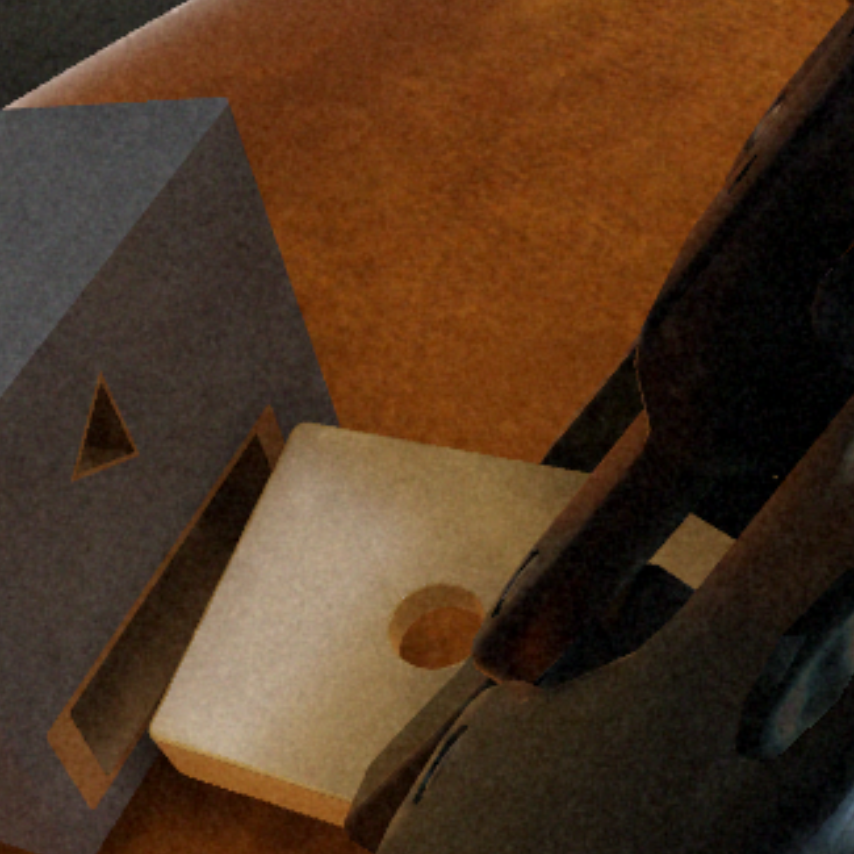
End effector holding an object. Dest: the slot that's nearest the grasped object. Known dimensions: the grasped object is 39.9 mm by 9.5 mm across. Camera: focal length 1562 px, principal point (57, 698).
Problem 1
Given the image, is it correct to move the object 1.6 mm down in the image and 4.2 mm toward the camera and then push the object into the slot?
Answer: No. Swing the object's tail end 4° up in the image and 5° toward the camera, pivoting on its leading end. Turn it 12° clockwise, as seen from its tail end. Then make that move, and slide it straight in.

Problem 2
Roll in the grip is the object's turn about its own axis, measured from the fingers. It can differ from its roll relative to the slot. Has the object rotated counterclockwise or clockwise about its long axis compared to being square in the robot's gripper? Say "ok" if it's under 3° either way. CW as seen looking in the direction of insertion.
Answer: Counterclockwise

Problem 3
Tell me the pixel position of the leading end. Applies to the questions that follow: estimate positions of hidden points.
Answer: (235, 593)

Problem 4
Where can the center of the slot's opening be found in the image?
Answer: (184, 600)

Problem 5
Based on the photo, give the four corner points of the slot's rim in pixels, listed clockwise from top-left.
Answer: (256, 432), (284, 502), (107, 778), (68, 713)

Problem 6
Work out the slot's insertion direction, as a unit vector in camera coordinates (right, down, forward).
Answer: [-0.77, -0.19, 0.61]

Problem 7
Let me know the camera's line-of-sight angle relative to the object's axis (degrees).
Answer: 63°

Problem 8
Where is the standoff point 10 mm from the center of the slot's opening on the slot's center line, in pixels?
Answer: (262, 614)

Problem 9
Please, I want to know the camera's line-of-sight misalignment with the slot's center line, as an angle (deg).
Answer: 56°

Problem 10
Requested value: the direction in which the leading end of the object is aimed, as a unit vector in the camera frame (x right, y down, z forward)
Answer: [-0.81, -0.26, 0.53]

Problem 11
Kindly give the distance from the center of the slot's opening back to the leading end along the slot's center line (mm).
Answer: 3.6 mm

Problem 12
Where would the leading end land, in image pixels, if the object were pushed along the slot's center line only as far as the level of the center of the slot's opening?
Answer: (207, 589)
